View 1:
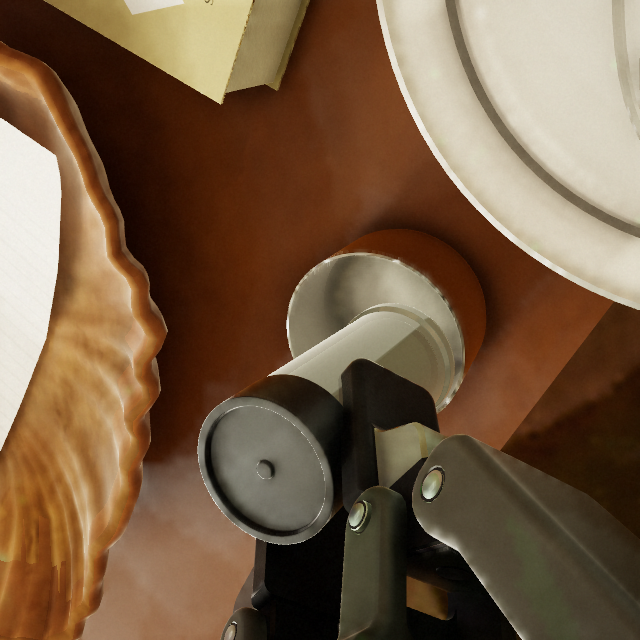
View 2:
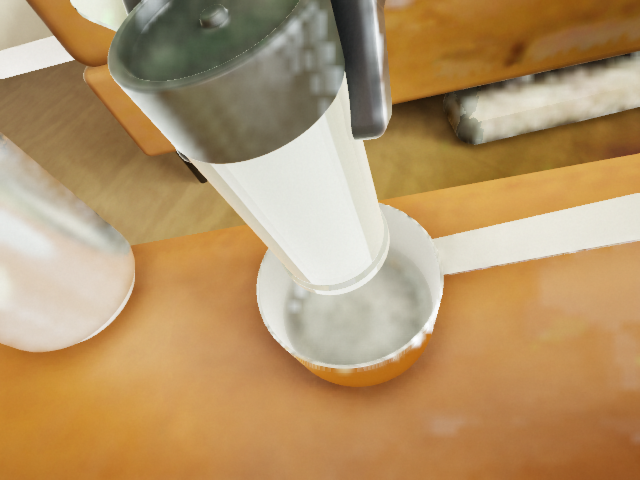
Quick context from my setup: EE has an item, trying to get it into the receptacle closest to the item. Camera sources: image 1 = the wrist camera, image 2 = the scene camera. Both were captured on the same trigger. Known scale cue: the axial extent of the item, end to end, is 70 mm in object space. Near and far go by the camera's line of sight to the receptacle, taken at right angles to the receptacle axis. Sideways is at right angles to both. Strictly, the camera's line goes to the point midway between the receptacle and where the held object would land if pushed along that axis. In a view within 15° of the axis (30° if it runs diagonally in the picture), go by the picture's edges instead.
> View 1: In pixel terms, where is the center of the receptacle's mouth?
(370, 344)
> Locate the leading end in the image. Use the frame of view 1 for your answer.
(397, 360)
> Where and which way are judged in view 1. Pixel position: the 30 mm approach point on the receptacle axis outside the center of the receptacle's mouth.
(325, 392)
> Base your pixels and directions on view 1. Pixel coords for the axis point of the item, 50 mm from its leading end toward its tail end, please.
(311, 432)
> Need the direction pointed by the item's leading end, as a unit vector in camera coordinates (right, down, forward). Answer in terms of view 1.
[0.47, -0.27, 0.84]
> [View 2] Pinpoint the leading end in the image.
(334, 243)
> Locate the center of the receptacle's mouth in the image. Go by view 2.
(345, 272)
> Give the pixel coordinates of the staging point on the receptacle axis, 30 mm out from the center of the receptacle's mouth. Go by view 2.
(325, 208)
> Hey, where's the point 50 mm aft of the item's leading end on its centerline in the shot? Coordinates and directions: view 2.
(267, 118)
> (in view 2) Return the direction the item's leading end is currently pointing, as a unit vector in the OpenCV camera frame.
[0.27, 0.46, 0.84]
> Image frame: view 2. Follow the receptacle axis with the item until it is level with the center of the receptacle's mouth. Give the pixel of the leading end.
(335, 247)
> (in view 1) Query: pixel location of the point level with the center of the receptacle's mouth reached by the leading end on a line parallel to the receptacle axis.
(400, 356)
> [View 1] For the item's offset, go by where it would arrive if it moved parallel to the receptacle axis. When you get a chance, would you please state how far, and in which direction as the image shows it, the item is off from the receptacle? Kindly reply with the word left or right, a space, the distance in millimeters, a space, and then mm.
right 8.6 mm
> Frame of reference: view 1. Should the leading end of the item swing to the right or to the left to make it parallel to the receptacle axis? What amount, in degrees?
left, 5°
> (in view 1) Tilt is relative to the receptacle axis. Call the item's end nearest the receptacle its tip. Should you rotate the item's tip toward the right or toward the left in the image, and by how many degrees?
Toward the left, 5°
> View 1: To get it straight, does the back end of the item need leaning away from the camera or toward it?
Away from the camera
